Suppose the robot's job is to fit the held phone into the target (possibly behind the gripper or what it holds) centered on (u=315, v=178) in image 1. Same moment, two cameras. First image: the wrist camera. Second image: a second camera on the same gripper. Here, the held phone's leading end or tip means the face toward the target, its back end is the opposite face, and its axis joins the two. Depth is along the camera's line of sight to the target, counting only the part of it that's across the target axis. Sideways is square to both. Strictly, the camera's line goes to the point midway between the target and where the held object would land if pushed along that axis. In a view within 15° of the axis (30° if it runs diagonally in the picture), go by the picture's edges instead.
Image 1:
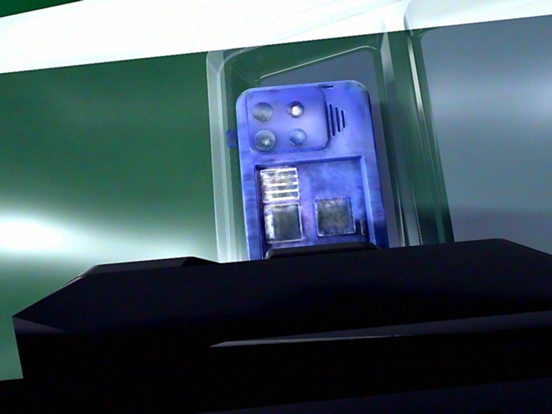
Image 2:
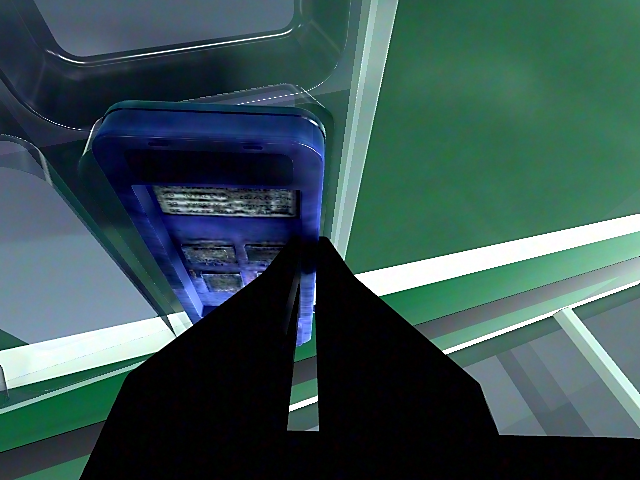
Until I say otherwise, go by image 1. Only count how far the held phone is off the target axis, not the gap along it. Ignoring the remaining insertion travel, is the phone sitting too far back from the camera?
No.
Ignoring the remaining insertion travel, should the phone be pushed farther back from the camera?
Yes.
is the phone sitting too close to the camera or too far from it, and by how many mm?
too close to the camera, 13.9 mm
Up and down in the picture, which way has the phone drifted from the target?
Down
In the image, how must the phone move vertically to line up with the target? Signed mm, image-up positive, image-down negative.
+28.2 mm
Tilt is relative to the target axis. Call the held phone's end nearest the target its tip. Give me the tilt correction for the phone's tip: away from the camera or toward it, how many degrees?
Toward the camera, 19°
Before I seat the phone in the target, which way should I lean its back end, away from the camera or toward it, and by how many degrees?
Away from the camera, by 19 degrees.
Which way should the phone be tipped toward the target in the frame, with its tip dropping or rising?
rising
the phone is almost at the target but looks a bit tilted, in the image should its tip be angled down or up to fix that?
its tip should be angled up.
